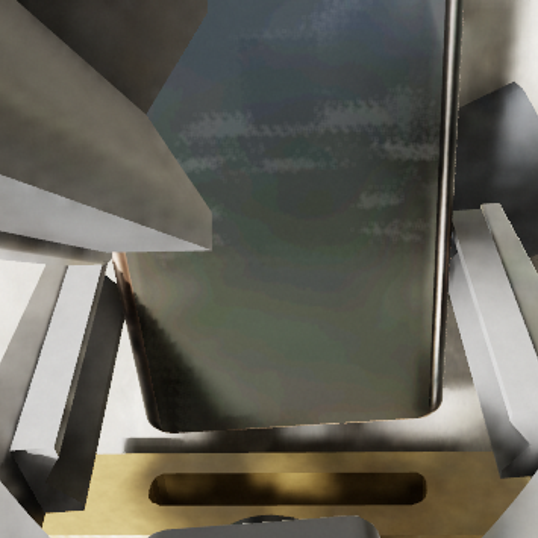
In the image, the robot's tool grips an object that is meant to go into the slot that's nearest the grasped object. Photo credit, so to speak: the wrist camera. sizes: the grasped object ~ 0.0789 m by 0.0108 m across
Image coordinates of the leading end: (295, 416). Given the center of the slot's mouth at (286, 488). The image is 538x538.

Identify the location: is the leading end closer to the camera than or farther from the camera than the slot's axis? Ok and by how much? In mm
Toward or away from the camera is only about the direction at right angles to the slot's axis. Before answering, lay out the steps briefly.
Leading end at (295, 416), slot at (286, 488)
Gap along the axis ≈ 28.4 mm
Pushed straight in, it lands at (302, 493)
Its miss has a component of 6.7 px closer to the camera
Scale that way ≈ 2.43 px/mm
Offset = 6.7 / 2.43 = 2.8 mm
=> closer, 2.8 mm
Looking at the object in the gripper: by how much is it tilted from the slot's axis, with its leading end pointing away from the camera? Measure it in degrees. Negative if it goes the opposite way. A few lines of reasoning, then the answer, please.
Leading end at (295, 416)
50 mm back along its center line: (282, 249)
If it were straight, that would be at (282, 248)
The difference has a component of 1.2 px closer to the camera
At about 1.84 px/mm, that's 1.2 / 1.84 = 0.7 mm
Its tail end leans asin(0.7 / 50) = 1° that way, so its leading end points farther from the camera
=> 1
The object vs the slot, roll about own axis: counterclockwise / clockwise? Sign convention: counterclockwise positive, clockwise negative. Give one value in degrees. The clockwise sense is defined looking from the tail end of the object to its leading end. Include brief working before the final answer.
Across its leading end, its midline runs from (154, 425) to (436, 408)
Matched to the slot, that would run from (157, 417) to (437, 415)
So it's rolled about 5° counterclockwise
=> 5
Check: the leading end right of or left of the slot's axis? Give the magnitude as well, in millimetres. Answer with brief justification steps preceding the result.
Leading end at (295, 416), slot at (286, 488)
Gap along the axis ≈ 28.4 mm
Pushed straight in, it lands at (302, 493)
Its miss has a component of 15.1 px right
Scale that way ≈ 3.44 px/mm
Offset = 15.1 / 3.44 = 4.4 mm
=> right, 4.4 mm
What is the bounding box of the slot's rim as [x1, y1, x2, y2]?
[148, 472, 426, 505]
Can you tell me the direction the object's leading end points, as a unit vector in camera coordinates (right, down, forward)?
[0.04, 0.84, 0.53]
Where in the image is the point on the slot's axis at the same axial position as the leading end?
(279, 412)
